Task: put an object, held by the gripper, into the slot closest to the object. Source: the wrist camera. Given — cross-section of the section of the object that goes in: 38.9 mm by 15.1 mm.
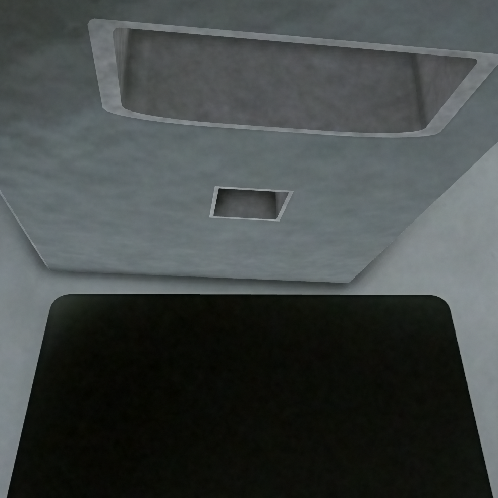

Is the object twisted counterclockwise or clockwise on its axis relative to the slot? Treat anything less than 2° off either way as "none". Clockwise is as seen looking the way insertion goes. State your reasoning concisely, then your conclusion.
Across its leading end, its midline runs from [71, 324] to [429, 324]
Matched to the slot, that would run from [66, 312] to [420, 336]
So it's rolled about 9° counterclockwise
Final answer: counterclockwise
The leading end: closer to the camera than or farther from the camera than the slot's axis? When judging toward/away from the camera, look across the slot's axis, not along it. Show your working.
Leading end at [248, 324], slot at [287, 90]
Gap along the axis ≈ 28.4 mm
Pushed straight in, it lands at [248, 102]
Its miss has a component of 11.5 px farther from the camera
Scale that way ≈ 4.8 px/mm
Offset = 11.5 / 4.8 = 2.4 mm
Final answer: farther
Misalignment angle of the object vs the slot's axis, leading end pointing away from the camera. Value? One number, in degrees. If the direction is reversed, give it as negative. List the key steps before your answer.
If it were straight, the object would be seen about 78° from end-on
It's seen about 64° from end-on
Its rear end leans 78 - 64 = 14° closer to the camera, so its leading end points farther from the camera
Final answer: 14
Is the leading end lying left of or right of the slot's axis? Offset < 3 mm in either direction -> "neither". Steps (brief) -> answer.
Leading end at [248, 324], slot at [287, 90]
Gap along the axis ≈ 28.4 mm
Pushed straight in, it lands at [248, 102]
Its miss has a component of 38.4 px left
Scale that way ≈ 8.08 px/mm
Offset = 38.4 / 8.08 = 4.8 mm
Final answer: left
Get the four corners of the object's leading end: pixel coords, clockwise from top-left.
[51, 291], [448, 290], [413, 352], [88, 351]
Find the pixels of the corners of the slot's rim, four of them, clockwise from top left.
[111, 26], [480, 59], [418, 137], [123, 116]
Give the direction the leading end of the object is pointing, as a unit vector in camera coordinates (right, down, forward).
[0.01, -0.83, 0.56]
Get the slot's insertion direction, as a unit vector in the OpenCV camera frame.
[0.01, -0.93, 0.36]
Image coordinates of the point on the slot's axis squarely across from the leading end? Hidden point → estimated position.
[293, 319]
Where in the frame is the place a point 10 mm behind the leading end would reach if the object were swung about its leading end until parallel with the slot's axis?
[248, 421]
